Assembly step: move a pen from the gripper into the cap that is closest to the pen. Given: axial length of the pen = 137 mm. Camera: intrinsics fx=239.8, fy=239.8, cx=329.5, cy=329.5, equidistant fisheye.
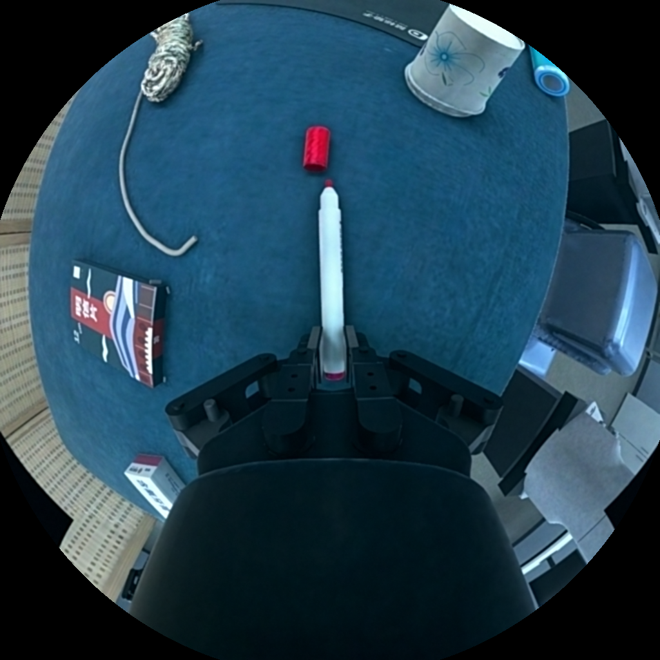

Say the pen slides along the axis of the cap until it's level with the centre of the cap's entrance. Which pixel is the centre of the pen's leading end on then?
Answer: [329, 171]
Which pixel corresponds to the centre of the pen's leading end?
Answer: [328, 180]
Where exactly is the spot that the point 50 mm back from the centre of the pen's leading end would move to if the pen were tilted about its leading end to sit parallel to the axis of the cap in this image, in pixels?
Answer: [323, 249]
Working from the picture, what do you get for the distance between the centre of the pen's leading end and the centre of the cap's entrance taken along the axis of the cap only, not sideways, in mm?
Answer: 7.3 mm
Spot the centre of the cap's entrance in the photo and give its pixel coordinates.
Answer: [315, 168]
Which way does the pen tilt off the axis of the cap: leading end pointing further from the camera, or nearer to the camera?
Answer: Further
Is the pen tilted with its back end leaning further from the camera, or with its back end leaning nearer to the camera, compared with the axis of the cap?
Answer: Nearer
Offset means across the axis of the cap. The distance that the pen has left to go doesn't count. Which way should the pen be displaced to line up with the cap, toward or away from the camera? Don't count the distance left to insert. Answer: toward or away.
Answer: toward
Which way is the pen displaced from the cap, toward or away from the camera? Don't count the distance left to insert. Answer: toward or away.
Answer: away
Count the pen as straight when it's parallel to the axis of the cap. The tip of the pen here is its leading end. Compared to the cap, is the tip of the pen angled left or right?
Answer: Left.
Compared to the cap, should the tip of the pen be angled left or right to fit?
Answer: Right.
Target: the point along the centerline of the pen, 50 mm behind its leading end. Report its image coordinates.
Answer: [330, 247]
